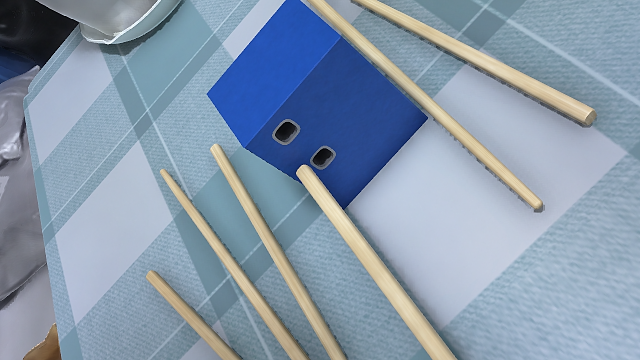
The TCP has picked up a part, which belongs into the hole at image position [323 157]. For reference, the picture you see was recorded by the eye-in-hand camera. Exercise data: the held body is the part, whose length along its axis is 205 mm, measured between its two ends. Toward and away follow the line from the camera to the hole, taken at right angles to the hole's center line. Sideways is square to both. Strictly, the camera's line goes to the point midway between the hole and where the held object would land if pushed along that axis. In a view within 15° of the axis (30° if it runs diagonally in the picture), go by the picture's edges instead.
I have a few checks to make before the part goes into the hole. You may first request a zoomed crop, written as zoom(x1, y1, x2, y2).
zoom(250, 110, 370, 230)
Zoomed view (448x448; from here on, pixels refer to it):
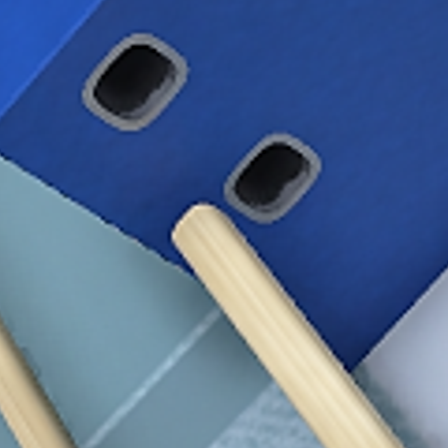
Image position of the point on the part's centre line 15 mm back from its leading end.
[267, 318]
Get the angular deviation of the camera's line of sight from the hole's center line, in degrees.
43.8
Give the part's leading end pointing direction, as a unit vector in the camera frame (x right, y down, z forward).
[-0.44, -0.57, 0.70]
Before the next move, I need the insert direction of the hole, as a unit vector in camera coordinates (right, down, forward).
[-0.44, -0.55, 0.71]
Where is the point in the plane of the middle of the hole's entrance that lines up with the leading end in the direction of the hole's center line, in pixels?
[185, 210]
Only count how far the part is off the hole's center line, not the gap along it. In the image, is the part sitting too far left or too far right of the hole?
Left
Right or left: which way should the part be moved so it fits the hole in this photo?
right
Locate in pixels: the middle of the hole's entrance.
[272, 178]
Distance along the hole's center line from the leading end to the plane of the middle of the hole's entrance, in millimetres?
2.7 mm
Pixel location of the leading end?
[198, 225]
